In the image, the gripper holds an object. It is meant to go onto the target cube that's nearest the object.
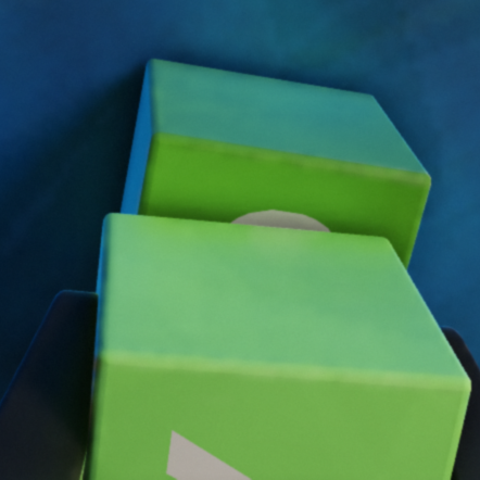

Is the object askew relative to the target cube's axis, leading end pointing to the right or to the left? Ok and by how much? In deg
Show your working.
Leading end at [229, 350]
20 mm back along its center line: [250, 458]
If it were straight, that would be at [249, 464]
The difference has a component of 2.3 px to the right
At about 11.08 px/mm, that's 2.3 / 11.08 = 0.2 mm
Its back end leans asin(0.2 / 20) = 1° that way, so its leading end points to the left
Answer: left, 1°
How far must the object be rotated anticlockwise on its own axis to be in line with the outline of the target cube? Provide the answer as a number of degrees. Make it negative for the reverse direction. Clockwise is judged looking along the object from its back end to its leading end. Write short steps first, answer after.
Across its leading end, its midline runs from [90, 339] to [365, 361]
Matched to the target cube, that would run from [92, 332] to [363, 368]
So it's rolled about 4° anticlockwise
Answer: -4
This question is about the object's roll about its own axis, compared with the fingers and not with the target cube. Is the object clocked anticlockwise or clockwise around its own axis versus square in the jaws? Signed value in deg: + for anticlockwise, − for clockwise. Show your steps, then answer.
Across its leading end, its midline runs from [90, 339] to [365, 361]
Square in the fingers, that would run from [91, 338] to [365, 362]
So it's rolled about 1° anticlockwise
Answer: 1
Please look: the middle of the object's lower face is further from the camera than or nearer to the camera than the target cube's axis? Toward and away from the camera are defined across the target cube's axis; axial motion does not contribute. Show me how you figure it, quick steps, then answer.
Leading end at [229, 350], target cube at [266, 285]
Gap along the axis ≈ 1.7 mm
Pushed straight on, it lands at [228, 342]
Its miss has a component of 48.4 px further from the camera
Scale that way ≈ 8.18 px/mm
Offset = 48.4 / 8.18 = 5.9 mm
Answer: further
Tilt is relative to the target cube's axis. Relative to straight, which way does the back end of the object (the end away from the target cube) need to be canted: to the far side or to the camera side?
Far side
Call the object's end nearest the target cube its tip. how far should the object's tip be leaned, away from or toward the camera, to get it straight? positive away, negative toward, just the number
-2°
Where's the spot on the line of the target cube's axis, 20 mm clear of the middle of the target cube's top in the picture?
[292, 387]
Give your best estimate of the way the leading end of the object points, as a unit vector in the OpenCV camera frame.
[-0.06, -0.33, 0.94]
